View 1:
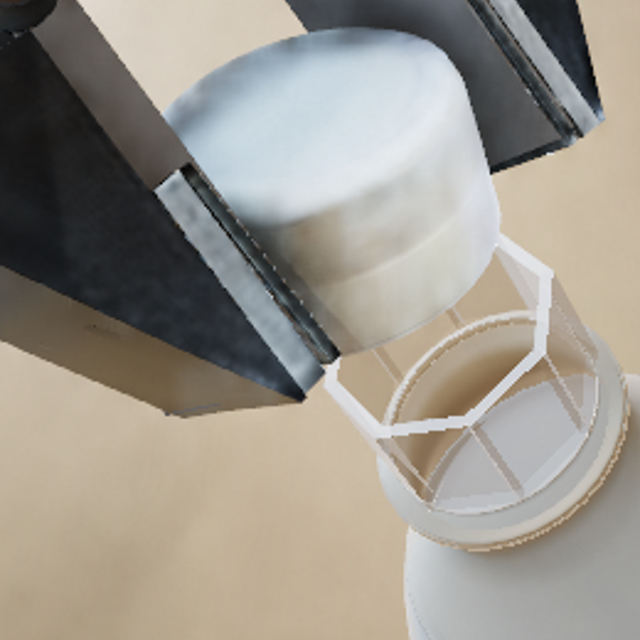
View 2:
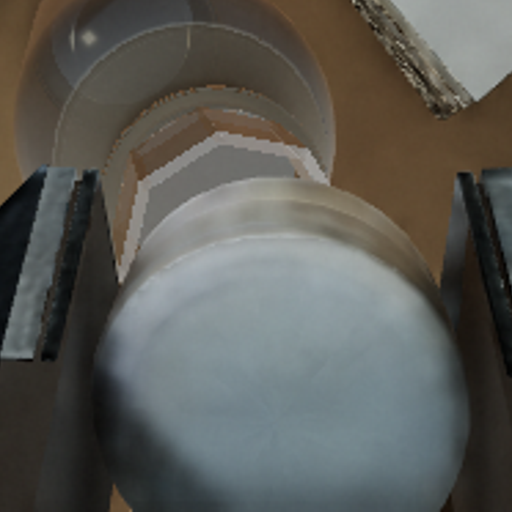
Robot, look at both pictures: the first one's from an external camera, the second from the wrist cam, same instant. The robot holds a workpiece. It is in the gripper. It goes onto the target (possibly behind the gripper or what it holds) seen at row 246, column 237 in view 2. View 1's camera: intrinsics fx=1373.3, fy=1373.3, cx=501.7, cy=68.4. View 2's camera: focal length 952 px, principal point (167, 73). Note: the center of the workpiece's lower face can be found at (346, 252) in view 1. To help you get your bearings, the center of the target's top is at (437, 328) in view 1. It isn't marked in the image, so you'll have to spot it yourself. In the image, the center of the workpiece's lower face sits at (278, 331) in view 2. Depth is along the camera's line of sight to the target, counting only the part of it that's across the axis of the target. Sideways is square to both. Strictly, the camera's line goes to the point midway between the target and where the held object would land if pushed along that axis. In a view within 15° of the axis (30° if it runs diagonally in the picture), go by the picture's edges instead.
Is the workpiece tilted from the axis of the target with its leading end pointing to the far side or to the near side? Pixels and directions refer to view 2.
far side
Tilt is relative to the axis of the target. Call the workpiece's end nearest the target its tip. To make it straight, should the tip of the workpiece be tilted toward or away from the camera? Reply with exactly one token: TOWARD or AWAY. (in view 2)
TOWARD
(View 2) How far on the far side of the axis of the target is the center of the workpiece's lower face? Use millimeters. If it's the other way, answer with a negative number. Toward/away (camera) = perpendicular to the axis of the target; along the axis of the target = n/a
4.7
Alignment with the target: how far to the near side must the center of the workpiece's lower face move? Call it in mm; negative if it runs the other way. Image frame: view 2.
4.7
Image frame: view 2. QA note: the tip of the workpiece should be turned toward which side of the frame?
Left
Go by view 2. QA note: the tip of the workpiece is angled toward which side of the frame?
Right
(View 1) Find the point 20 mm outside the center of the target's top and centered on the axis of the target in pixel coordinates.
(356, 206)
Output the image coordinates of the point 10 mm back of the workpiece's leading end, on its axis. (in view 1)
(319, 173)
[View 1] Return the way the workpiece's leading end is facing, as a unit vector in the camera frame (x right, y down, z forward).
[0.21, 0.84, 0.50]
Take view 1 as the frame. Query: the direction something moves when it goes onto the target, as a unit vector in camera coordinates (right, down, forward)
[0.37, 0.70, 0.61]
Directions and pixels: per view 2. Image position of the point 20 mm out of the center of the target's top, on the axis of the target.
(277, 318)
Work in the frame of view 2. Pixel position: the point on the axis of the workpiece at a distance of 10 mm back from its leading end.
(277, 376)
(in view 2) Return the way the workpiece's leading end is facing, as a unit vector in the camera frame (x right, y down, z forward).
[0.13, -0.14, 0.98]
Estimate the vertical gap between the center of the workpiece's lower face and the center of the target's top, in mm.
13.0
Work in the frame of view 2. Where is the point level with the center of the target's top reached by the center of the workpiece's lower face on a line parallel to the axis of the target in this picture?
(252, 283)
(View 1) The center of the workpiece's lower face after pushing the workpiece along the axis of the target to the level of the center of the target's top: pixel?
(399, 327)
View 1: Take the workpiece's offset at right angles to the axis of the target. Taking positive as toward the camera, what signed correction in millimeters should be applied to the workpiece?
+3.4 mm
